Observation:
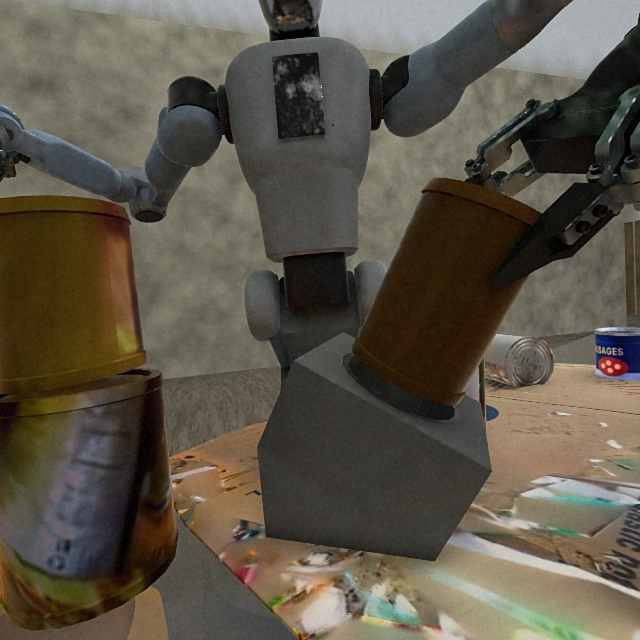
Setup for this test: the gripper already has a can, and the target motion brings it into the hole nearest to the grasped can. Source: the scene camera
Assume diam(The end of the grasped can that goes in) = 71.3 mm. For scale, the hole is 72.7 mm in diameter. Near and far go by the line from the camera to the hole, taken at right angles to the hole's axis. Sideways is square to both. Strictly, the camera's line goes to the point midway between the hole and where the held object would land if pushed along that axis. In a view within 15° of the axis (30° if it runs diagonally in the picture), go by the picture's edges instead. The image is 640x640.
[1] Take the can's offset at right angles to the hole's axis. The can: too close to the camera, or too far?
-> Too close
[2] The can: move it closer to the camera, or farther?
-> Farther
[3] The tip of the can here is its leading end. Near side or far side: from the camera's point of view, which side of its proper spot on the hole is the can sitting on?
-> Near side
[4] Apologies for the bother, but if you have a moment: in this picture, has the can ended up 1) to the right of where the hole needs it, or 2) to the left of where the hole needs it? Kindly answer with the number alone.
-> 2
